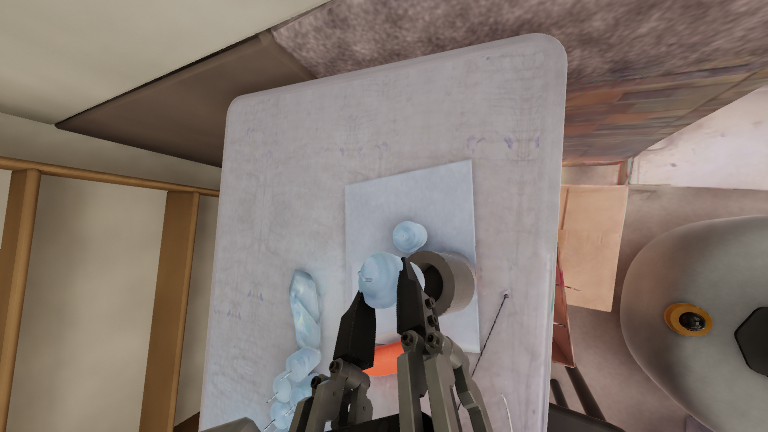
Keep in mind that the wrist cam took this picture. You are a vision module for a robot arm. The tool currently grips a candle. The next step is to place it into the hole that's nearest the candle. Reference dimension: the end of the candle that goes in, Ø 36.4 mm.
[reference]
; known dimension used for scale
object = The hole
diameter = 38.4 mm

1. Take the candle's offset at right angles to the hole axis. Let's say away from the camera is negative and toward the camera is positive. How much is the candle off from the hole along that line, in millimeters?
+2.7 mm

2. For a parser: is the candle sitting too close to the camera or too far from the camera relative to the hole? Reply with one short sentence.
It is too close to the camera.

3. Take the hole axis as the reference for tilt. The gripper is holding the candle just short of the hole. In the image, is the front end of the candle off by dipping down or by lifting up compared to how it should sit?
down

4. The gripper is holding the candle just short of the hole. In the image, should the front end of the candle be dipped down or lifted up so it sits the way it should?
up

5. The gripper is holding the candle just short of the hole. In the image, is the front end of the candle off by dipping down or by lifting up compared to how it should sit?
down

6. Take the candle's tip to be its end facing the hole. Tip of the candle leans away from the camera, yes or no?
Yes

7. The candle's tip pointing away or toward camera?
away

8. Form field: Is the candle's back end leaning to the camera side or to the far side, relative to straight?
The back end leans 7° to the camera side.
